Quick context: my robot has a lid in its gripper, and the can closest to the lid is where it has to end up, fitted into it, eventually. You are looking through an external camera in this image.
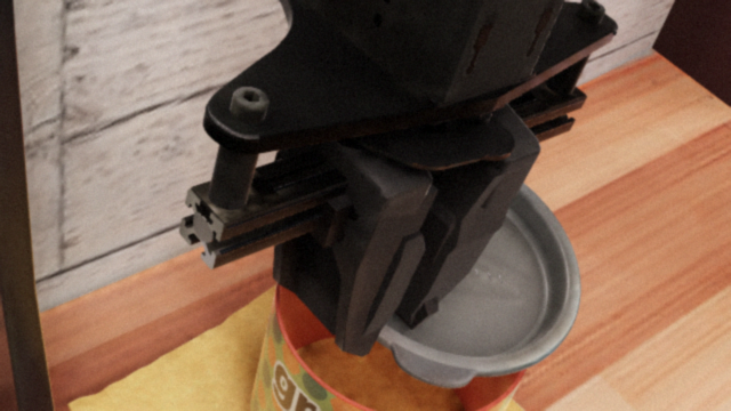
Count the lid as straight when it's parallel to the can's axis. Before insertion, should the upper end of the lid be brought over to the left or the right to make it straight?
left
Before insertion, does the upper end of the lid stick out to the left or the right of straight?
right
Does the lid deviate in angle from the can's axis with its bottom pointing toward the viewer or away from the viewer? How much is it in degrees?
Away, 3 degrees
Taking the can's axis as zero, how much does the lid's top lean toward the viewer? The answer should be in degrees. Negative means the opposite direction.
3
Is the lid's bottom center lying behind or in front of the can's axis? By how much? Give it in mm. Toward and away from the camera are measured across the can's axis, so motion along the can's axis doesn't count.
Behind, 6.2 mm
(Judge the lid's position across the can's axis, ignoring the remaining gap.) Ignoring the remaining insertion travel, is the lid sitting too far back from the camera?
Yes.
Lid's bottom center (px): (440, 262)
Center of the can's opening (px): (406, 309)
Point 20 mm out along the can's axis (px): (426, 254)
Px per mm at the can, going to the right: 4.2
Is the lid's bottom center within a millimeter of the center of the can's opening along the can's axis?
No
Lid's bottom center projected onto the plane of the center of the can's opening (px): (427, 297)
